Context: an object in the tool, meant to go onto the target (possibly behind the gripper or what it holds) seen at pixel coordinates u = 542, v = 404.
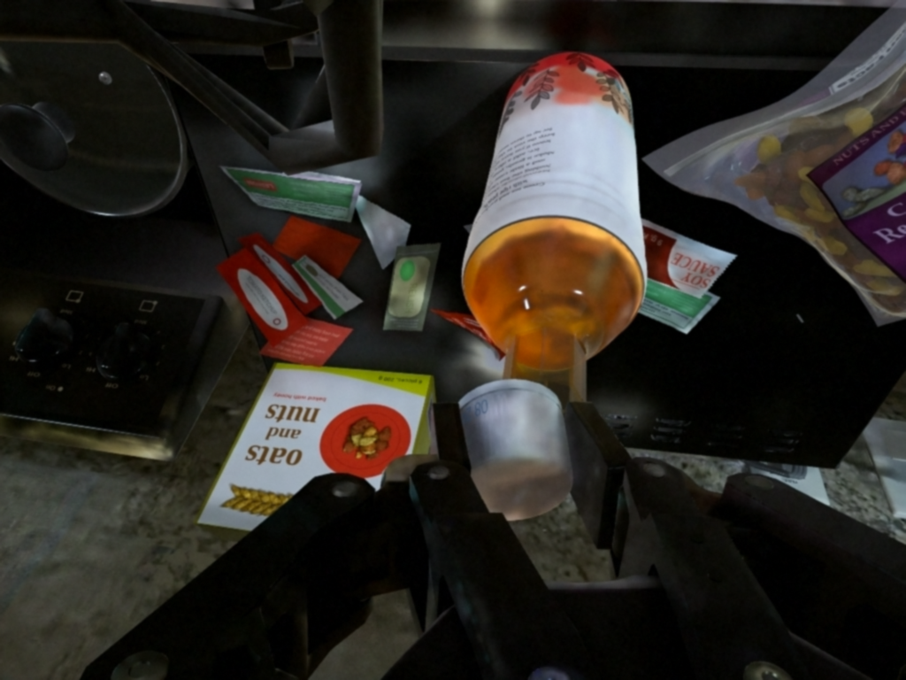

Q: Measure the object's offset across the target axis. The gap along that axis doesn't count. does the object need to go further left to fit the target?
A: no
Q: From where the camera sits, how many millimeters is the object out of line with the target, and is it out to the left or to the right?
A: 9.8 mm, to the left
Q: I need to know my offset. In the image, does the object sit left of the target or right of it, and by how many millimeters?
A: Left of it, 9.8 mm
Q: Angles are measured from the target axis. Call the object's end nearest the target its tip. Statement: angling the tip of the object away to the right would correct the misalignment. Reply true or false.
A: true
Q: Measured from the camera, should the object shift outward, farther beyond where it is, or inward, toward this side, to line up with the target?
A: Outward
